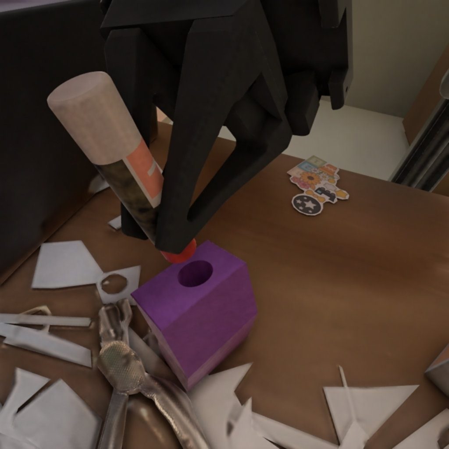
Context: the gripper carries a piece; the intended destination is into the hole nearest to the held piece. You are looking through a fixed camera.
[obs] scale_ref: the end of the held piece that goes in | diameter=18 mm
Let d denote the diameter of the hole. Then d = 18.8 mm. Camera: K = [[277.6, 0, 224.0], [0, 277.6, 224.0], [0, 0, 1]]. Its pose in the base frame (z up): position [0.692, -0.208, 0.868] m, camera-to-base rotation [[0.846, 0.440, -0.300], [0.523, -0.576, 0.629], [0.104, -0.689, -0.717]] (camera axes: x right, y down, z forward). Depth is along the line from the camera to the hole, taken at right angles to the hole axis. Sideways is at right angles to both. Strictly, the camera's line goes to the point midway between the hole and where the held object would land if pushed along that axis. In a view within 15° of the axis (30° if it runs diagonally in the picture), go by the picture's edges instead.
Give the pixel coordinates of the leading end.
(180, 249)
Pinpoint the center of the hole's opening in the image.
(195, 273)
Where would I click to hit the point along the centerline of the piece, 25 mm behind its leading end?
(160, 217)
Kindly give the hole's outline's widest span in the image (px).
37
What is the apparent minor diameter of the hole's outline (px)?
24
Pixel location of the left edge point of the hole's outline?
(177, 280)
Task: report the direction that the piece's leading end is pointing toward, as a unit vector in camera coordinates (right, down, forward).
[0.23, 0.61, 0.76]
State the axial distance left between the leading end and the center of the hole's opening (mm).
14
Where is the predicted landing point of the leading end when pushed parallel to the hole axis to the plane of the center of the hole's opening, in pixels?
(188, 269)
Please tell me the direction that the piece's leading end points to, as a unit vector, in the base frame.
[0.23, 0.24, -0.94]
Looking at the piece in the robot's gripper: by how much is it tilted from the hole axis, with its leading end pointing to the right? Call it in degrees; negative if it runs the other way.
+7
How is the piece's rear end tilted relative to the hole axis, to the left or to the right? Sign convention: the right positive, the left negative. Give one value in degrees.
-7
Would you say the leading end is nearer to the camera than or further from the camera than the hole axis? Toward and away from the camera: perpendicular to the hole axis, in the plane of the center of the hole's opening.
further
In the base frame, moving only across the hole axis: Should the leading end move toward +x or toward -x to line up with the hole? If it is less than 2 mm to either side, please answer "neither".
+x
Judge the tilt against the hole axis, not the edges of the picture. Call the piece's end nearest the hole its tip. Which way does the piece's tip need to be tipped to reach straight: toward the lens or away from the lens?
Toward the lens, by 14°.
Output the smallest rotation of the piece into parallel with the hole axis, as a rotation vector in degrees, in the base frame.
[-13, -7, -5]
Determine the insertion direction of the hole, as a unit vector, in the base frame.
[0.37, 0.00, -0.93]
